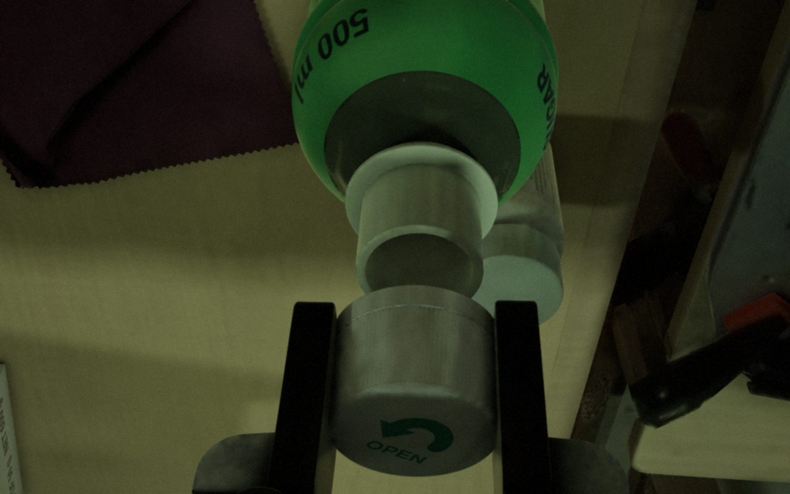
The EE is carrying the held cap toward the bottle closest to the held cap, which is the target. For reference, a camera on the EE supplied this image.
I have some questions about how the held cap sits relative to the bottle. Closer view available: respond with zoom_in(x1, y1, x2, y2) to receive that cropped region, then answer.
zoom_in(150, 104, 540, 494)
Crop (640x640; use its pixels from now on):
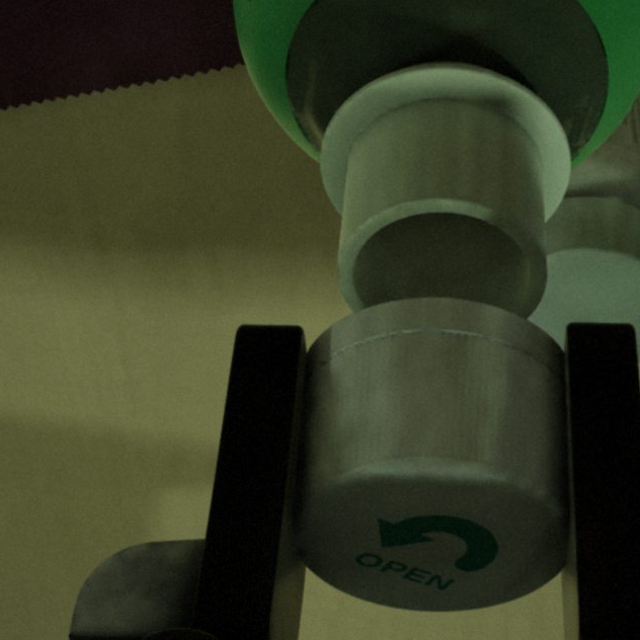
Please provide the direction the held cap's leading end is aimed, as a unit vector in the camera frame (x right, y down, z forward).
[0.04, -0.73, 0.68]
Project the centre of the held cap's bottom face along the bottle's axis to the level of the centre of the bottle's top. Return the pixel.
(439, 289)
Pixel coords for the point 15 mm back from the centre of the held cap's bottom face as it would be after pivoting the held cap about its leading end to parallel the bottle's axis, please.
(433, 492)
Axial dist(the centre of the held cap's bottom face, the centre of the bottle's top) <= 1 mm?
no
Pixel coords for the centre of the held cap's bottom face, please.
(436, 383)
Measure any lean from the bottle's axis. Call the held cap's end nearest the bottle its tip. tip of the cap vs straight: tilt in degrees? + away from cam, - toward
-4.2°
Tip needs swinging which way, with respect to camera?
Away from the camera.
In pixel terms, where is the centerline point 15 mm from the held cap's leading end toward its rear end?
(433, 498)
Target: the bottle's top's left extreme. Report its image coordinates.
(335, 275)
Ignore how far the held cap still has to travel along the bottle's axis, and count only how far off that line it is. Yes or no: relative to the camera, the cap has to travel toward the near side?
Yes
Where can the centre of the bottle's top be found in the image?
(441, 279)
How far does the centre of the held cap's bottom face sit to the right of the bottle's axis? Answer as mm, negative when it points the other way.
-0.2
